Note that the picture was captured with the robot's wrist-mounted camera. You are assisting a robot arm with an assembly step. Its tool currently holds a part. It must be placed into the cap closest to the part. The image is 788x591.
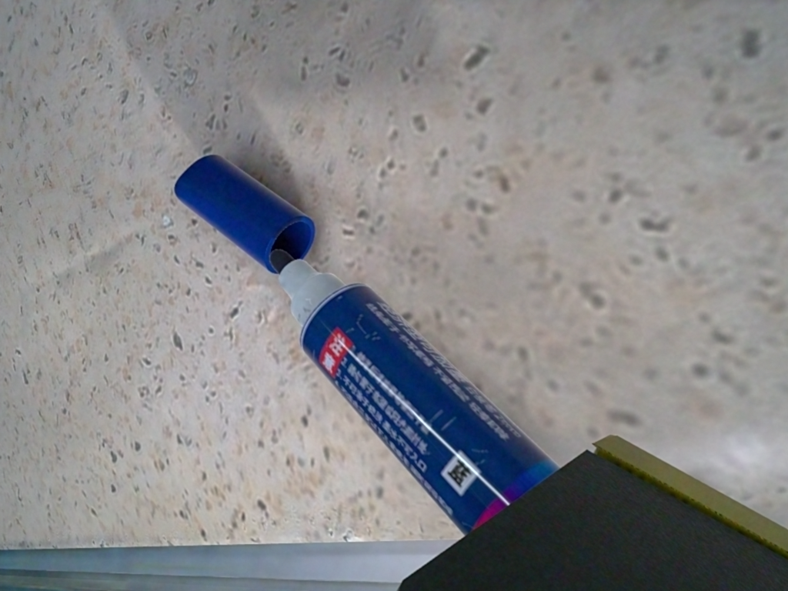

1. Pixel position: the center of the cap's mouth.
[291, 245]
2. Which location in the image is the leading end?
[273, 252]
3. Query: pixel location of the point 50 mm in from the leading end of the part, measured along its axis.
[423, 408]
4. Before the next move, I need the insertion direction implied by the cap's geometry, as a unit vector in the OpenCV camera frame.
[-0.73, -0.53, 0.43]
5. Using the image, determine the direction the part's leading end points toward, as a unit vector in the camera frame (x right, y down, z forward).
[-0.63, -0.60, 0.50]
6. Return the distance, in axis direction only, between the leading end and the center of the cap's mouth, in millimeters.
3.8 mm
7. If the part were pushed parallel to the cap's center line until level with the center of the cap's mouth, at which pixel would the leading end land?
[261, 243]
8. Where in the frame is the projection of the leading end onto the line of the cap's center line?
[302, 254]
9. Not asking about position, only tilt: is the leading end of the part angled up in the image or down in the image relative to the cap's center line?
Up
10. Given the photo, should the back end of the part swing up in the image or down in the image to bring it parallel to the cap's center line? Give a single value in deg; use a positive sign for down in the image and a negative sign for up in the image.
-7
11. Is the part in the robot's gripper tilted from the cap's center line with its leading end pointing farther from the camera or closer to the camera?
Farther
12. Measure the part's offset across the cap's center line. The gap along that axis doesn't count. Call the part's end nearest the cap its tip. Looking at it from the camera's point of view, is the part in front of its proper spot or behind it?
front
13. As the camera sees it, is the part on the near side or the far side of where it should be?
the near side
